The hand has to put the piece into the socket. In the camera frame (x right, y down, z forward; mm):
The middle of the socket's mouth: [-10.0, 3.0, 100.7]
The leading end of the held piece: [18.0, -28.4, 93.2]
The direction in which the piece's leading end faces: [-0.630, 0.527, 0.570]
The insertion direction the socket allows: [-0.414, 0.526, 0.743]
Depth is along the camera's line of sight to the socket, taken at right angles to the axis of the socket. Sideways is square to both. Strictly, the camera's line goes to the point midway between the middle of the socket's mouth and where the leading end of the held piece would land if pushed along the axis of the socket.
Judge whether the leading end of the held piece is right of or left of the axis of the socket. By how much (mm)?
4.2 mm right
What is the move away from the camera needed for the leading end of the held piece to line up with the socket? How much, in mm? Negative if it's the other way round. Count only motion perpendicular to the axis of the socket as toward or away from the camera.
-25.9
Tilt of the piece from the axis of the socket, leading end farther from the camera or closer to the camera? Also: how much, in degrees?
12 degrees closer
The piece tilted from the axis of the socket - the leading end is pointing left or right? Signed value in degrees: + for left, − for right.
+11
